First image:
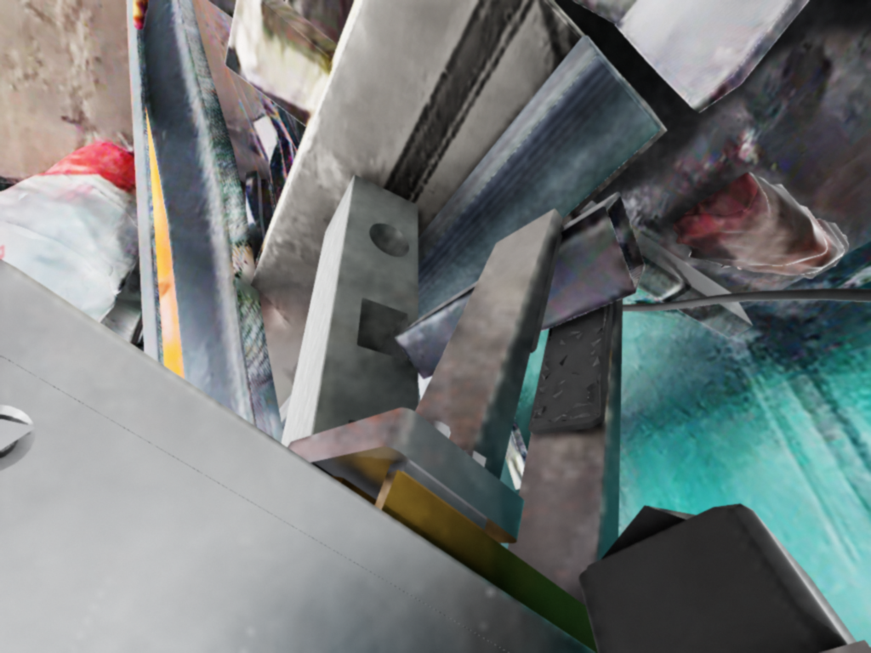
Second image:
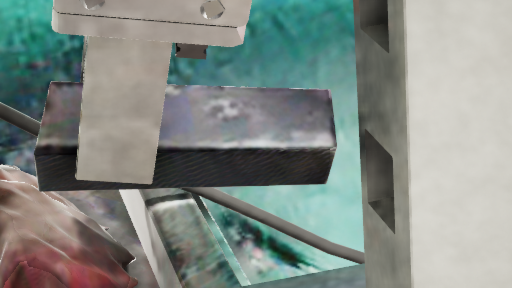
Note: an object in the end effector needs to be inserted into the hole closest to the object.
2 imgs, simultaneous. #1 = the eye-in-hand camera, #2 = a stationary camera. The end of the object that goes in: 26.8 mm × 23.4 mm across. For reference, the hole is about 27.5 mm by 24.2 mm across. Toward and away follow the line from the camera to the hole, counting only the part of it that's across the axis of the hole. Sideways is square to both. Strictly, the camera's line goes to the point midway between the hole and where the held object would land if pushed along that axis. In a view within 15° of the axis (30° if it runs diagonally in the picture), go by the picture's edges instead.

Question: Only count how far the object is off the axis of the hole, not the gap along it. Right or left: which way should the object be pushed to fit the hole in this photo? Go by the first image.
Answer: It should be pushed to the left.
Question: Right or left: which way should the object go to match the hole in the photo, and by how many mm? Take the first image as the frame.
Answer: Left, 18 mm
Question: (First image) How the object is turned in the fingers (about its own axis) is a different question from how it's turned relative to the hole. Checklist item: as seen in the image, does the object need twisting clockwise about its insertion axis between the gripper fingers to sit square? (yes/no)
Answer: No
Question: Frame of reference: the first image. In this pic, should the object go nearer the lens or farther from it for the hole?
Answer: Farther
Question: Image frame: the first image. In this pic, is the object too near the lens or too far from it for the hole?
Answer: Too near
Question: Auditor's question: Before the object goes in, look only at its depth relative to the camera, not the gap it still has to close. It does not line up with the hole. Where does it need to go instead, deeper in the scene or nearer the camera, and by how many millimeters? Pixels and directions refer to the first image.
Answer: Deeper in the scene, 3 mm
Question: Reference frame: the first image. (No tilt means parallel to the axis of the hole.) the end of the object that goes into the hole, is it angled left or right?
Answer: left
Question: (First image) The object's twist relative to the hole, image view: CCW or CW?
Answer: CW
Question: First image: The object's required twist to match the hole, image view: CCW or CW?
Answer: CCW
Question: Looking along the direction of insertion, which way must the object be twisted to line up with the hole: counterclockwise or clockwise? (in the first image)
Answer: counterclockwise
